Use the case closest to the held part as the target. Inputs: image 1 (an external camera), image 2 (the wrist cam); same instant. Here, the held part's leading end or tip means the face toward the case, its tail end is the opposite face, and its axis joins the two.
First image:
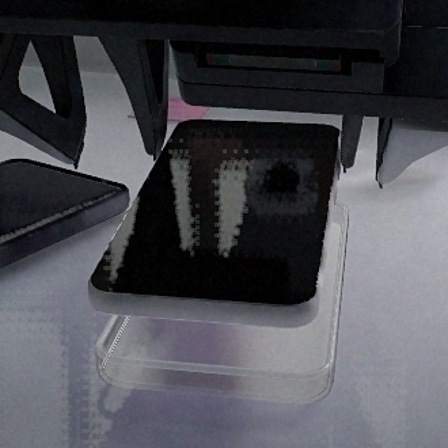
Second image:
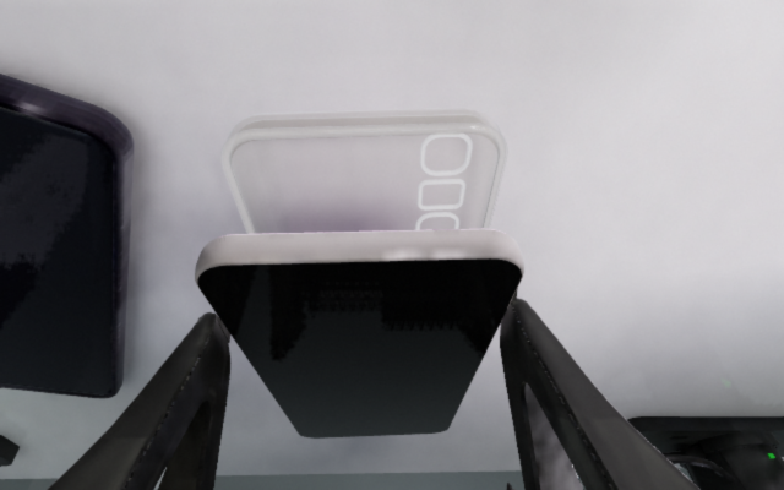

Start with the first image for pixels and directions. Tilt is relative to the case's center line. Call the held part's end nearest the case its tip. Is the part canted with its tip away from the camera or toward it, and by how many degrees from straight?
Tip away from the camera, 5°
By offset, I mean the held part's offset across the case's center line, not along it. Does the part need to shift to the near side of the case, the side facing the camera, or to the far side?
far
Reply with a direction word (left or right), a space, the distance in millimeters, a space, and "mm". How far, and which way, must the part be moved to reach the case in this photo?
right 2.6 mm
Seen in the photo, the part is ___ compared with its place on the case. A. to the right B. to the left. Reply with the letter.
B
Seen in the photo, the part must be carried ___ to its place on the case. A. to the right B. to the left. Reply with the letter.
A
